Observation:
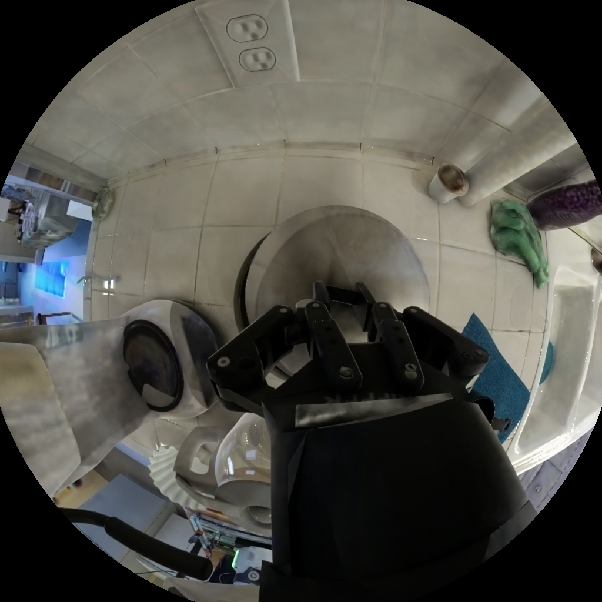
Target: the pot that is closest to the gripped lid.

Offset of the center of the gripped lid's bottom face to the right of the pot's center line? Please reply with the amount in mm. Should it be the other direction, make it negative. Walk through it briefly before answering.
Leading end at [339, 296], pot at [316, 303]
Gap along the axis ≈ 13.6 mm
Pushed straight on, it lands at [338, 296]
Its miss has a component of 21.3 px to the right
Scale that way ≈ 1.04 px/mm
Offset = 21.3 / 1.04 = 20.5 mm
=> 20.5

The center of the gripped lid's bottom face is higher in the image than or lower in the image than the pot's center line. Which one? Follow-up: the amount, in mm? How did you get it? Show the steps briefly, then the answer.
Leading end at [339, 296], pot at [316, 303]
Gap along the axis ≈ 13.6 mm
Pushed straight on, it lands at [338, 296]
Its miss has a component of 7.4 px toward the top of the picture
Scale that way ≈ 1.04 px/mm
Offset = 7.4 / 1.04 = 7.1 mm
=> Higher, 7.1 mm

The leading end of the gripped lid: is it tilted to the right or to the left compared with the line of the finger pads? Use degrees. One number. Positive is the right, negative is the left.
7
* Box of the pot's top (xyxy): [233, 217, 402, 388]
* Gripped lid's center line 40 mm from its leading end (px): [341, 295]
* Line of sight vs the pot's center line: 3°
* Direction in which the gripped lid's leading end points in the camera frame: [0.12, 0.00, 0.99]
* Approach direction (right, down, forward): [0.11, -0.03, 0.99]
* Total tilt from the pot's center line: 2°
